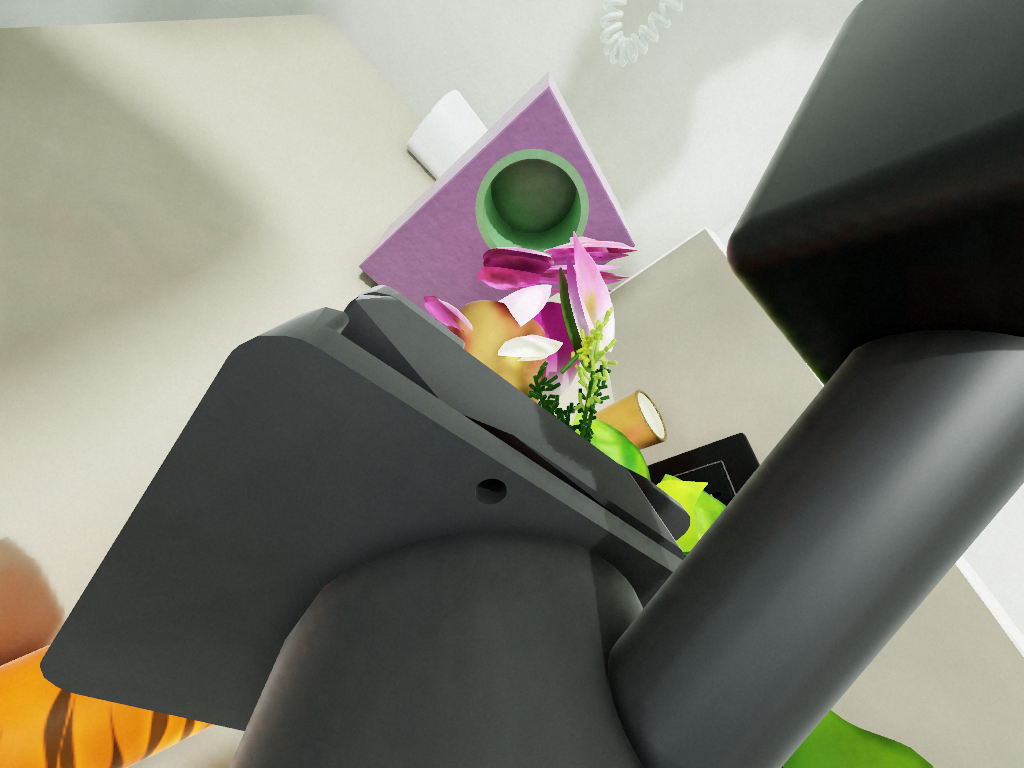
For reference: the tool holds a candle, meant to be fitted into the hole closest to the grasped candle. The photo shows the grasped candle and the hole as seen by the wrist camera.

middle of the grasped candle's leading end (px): [503, 338]
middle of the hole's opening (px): [531, 214]
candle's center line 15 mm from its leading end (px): [491, 363]
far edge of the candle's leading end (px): [502, 368]
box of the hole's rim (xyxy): [482, 158, 581, 260]
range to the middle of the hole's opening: 20.4 cm
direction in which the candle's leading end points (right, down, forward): [0.32, -0.78, 0.53]
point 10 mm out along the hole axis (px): [530, 222]
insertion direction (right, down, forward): [0.07, -0.72, 0.69]
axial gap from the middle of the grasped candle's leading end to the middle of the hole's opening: 66.5 mm
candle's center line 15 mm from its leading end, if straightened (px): [499, 360]
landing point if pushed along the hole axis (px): [513, 266]

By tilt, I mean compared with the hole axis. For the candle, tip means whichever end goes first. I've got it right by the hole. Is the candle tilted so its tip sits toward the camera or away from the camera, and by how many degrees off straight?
Tip toward the camera, 11°

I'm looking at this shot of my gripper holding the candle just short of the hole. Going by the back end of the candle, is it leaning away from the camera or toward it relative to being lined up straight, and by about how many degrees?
Away from the camera, 11°

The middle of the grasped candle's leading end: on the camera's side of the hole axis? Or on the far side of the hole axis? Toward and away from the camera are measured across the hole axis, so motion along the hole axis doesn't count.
far side

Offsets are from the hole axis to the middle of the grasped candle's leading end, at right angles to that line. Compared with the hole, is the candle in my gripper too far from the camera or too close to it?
It's too far from the camera.

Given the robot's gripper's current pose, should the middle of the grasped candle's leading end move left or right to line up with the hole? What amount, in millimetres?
right, 6.8 mm

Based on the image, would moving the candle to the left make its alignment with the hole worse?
Yes

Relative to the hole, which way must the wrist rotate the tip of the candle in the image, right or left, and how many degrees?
Left, 14 degrees

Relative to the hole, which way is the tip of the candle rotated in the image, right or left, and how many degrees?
Right, 14 degrees
